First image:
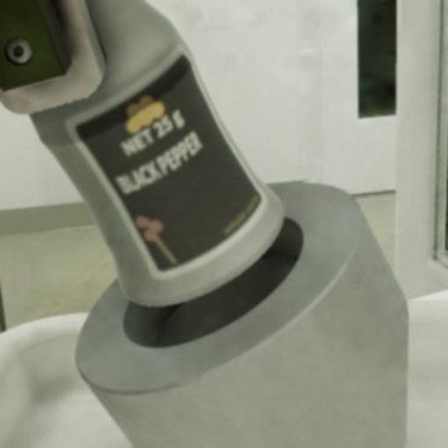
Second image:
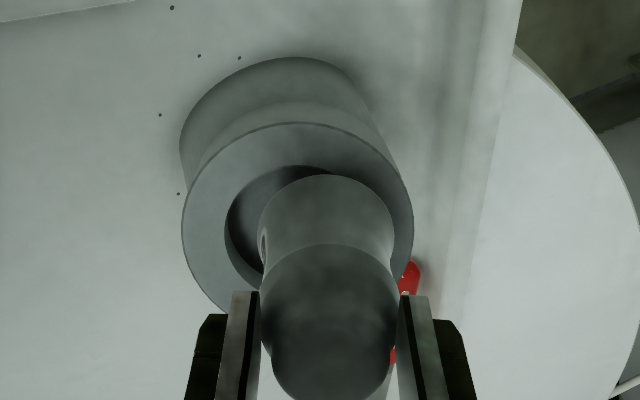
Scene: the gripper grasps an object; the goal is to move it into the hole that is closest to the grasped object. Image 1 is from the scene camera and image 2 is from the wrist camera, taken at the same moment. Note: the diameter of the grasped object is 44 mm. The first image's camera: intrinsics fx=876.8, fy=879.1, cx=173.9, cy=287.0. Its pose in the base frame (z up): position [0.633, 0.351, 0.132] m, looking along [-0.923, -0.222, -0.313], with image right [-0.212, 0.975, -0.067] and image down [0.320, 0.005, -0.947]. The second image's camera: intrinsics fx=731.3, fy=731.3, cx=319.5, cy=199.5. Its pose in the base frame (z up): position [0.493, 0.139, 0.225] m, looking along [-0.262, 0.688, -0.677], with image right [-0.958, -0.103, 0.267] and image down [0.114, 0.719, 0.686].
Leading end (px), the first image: x=202, y=249
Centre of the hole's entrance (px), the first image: x=210, y=277
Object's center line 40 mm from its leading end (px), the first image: x=123, y=108
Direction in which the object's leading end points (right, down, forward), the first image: [0.46, 0.76, 0.46]
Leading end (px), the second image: x=325, y=236
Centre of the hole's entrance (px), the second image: x=298, y=235
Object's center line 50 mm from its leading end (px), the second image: x=329, y=321
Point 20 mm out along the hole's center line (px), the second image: x=298, y=261
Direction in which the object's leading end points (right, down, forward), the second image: [-0.01, -0.39, 0.92]
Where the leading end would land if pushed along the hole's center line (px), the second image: x=325, y=232
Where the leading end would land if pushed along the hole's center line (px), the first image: x=209, y=260

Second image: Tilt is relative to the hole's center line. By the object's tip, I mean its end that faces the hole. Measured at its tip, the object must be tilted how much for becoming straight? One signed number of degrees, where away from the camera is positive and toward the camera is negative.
+2°

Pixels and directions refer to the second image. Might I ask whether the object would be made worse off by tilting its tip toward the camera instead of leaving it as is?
Yes

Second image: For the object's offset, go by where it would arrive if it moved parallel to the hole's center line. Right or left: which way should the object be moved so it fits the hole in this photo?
left

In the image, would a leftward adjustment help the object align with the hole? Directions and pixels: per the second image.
Yes

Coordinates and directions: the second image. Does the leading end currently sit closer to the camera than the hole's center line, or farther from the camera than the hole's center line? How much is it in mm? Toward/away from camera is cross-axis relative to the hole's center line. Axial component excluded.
Closer, 0.5 mm

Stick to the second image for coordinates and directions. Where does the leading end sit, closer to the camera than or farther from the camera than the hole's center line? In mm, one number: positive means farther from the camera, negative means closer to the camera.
-0.5

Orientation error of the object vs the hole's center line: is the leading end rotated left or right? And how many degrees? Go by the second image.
Right, 1 degree

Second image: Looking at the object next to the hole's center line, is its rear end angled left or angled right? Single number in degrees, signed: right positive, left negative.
-1

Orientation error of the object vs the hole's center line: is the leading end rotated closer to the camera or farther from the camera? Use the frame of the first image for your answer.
Farther

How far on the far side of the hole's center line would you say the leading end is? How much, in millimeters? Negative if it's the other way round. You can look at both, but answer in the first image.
8.6
